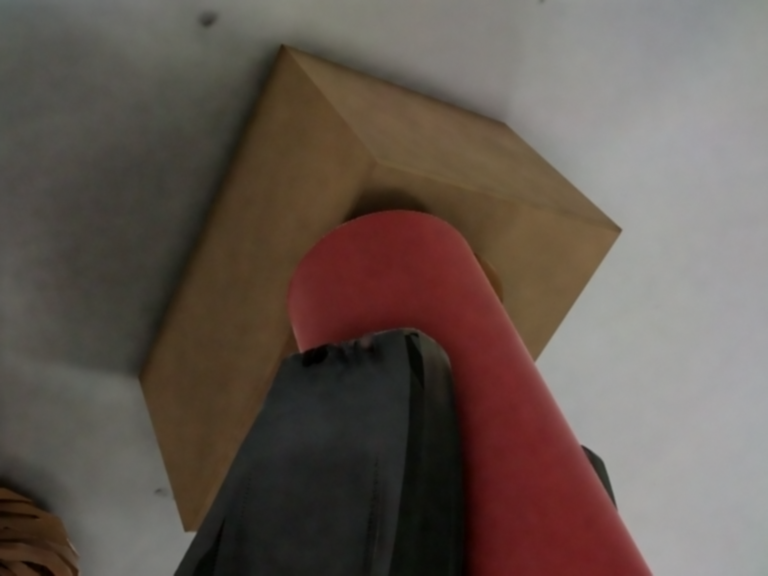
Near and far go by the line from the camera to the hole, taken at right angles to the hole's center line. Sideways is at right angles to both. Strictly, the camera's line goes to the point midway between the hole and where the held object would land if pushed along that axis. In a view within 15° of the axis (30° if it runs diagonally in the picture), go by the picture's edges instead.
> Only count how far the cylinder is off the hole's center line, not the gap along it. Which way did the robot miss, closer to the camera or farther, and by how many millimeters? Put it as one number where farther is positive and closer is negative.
-16.0 mm
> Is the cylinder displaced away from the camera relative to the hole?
No
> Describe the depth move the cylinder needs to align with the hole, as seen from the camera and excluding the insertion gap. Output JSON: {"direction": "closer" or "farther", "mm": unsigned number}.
{"direction": "farther", "mm": 16.0}
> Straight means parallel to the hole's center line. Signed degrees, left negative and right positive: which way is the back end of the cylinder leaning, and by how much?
-9°
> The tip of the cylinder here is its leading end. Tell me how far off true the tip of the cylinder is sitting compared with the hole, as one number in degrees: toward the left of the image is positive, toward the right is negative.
-9°
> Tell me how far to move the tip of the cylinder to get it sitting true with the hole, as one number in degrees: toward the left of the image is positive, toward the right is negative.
9°
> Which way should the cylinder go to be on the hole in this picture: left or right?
right
